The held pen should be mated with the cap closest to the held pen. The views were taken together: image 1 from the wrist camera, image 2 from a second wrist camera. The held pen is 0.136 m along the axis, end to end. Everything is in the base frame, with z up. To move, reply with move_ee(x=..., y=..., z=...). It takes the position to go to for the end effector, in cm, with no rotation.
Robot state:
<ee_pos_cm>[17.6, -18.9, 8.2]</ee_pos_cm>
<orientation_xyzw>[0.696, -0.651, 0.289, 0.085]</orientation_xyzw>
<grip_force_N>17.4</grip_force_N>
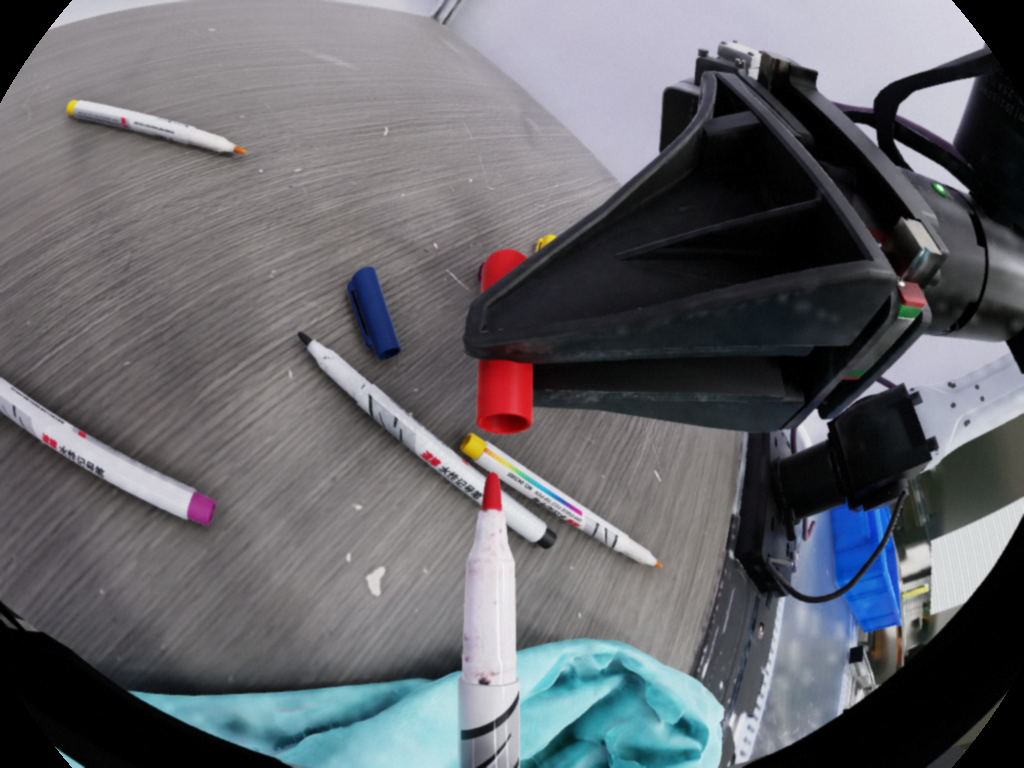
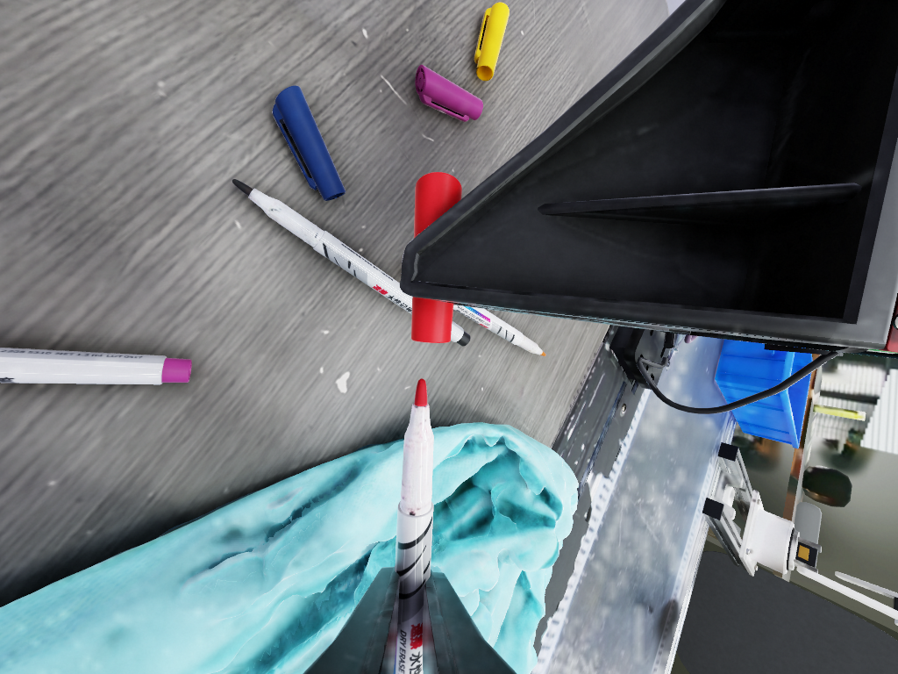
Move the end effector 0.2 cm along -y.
move_ee(x=17.6, y=-19.1, z=8.2)
